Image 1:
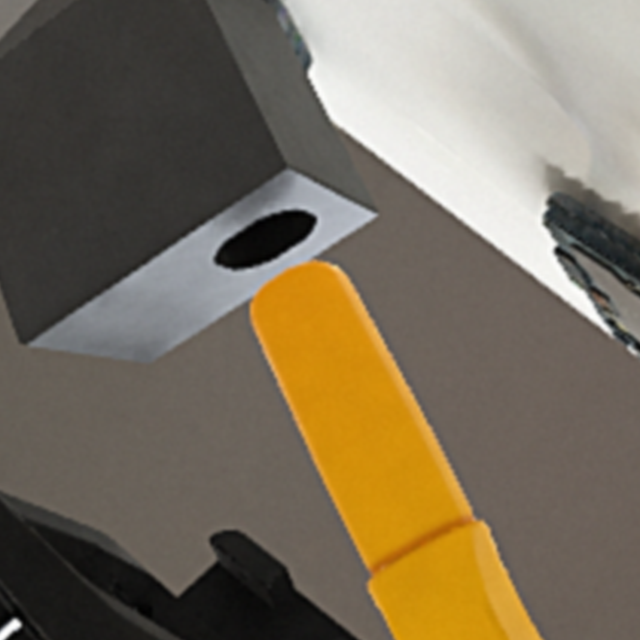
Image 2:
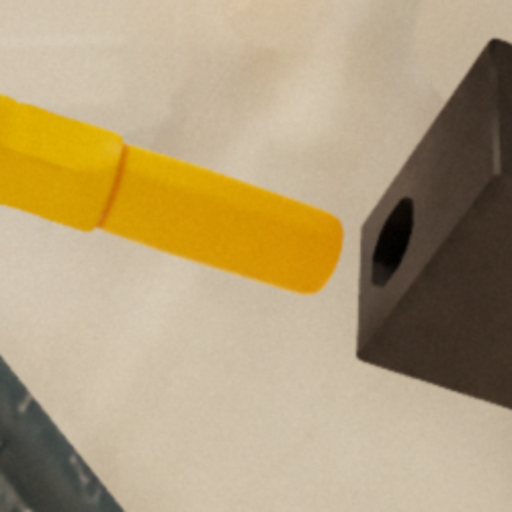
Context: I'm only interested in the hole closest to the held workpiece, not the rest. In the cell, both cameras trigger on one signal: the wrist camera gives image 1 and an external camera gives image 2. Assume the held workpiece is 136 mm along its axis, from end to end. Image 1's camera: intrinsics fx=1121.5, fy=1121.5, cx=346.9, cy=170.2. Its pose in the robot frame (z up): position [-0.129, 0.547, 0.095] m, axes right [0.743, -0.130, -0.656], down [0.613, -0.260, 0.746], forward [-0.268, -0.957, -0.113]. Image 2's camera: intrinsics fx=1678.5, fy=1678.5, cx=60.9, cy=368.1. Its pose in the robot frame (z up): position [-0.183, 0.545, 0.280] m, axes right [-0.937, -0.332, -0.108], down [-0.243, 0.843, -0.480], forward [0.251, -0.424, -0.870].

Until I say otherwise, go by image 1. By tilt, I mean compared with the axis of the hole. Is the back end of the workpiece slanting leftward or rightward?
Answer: It slants rightward.
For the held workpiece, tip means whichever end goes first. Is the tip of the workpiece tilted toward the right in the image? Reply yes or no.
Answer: no
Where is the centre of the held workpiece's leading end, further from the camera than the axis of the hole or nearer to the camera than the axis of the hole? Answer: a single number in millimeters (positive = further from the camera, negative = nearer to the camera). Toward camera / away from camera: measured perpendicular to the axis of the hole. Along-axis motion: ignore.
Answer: -5
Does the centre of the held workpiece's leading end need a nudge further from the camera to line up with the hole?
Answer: yes
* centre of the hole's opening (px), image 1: [266, 240]
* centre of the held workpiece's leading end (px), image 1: [290, 280]
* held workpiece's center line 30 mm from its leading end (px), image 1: [421, 542]
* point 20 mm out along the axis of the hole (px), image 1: [339, 397]
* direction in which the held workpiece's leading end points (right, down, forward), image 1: [-0.44, -0.80, 0.40]
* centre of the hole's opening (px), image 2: [392, 243]
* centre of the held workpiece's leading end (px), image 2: [332, 259]
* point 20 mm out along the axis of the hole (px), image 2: [250, 195]
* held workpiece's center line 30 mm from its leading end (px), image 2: [113, 187]
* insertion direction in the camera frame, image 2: [0.94, 0.30, 0.15]
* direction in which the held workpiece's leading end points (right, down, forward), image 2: [0.95, 0.30, 0.12]
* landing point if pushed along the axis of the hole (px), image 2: [384, 276]
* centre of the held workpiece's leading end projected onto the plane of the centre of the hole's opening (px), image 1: [263, 223]
